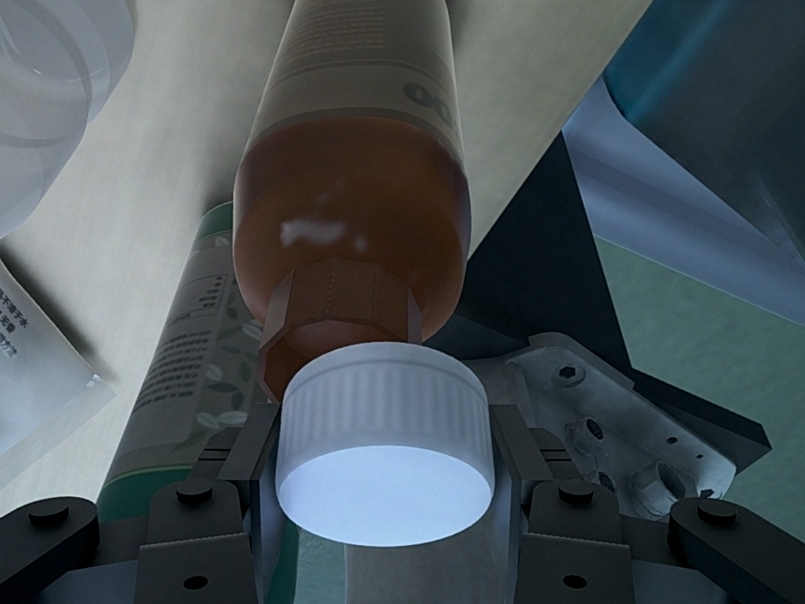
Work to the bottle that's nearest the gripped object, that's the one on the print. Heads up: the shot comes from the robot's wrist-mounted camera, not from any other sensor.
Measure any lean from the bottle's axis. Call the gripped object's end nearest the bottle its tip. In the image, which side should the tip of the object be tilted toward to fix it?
Right

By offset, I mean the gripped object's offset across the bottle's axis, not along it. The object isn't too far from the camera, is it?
No, it isn't.

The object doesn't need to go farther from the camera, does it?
Yes, it does.

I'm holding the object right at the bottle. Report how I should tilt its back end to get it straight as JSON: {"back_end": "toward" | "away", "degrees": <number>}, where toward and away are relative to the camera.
{"back_end": "toward", "degrees": 7.1}
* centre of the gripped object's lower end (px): (385, 401)
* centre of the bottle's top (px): (338, 376)
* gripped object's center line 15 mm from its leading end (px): (385, 471)
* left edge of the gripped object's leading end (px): (284, 397)
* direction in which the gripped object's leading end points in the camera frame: [-0.01, -0.75, 0.67]
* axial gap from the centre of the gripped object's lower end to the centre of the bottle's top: 0.69 cm
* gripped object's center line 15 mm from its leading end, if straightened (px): (383, 465)
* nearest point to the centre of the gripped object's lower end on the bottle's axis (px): (336, 402)
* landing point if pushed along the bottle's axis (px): (386, 375)
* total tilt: 7.4 degrees
